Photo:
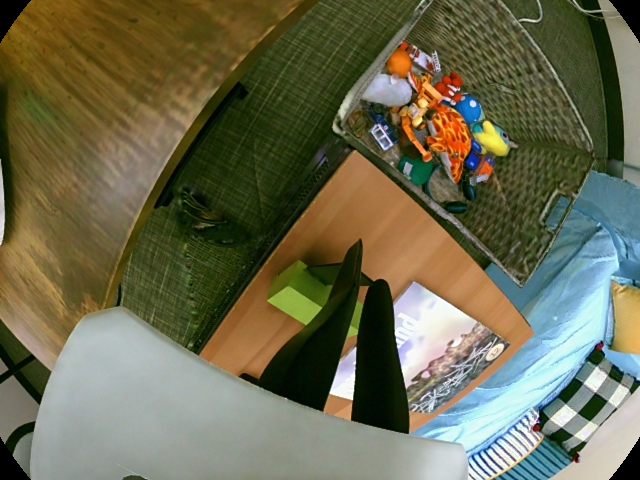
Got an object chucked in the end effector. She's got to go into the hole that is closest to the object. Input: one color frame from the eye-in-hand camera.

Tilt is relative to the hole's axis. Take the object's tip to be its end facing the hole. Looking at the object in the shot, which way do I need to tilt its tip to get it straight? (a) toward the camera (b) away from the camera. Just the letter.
a

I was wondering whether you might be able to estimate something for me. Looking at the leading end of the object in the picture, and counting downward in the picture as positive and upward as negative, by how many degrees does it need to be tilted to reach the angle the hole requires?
+13°

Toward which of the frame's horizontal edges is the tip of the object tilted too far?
Toward the top edge
